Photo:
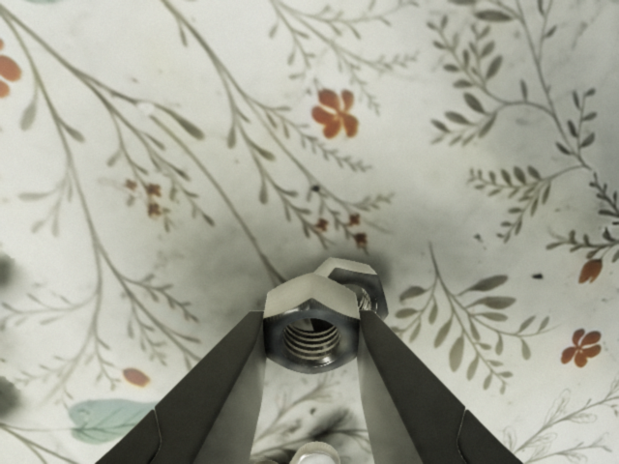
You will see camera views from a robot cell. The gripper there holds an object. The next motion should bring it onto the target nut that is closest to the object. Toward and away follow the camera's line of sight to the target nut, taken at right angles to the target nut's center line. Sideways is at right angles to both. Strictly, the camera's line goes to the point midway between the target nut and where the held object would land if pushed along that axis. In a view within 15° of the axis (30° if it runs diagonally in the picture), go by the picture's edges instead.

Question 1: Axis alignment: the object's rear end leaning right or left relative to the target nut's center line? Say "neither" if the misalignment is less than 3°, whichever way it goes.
left

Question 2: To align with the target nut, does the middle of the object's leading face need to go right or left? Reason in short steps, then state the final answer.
Leading end at (311,308), target nut at (348,309)
Gap along the axis ≈ 4.2 mm
Pushed straight on, it lands at (309,302)
Its miss has a component of 32.9 px left
Scale that way ≈ 3.48 px/mm
Offset = 32.9 / 3.48 = 9.5 mm
Final answer: right

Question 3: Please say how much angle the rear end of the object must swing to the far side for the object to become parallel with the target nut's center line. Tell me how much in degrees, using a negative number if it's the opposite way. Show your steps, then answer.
Leading end at (311,308)
10 mm back along its center line: (311,336)
If it were straight, that would be at (317,326)
The difference has a component of 7.9 px to the far side
At about 3.66 px/mm, that's 7.9 / 3.66 = 2.2 mm
Its rear end leans asin(2.2 / 10) = 13° that way, so its leading end points to the near side
Final answer: -13

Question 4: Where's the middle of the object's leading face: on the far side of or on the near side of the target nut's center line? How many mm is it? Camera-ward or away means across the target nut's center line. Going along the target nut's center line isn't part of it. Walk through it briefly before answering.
Leading end at (311,308), target nut at (348,309)
Gap along the axis ≈ 4.2 mm
Pushed straight on, it lands at (309,302)
Its miss has a component of 22.2 px to the near side
Scale that way ≈ 3.16 px/mm
Offset = 22.2 / 3.16 = 7.0 mm
Final answer: 7.0 mm to the near side

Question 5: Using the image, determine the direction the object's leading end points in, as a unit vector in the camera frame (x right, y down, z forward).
[0.01, -0.49, 0.87]

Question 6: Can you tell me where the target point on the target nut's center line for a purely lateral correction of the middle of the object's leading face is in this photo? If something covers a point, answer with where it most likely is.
(352,316)
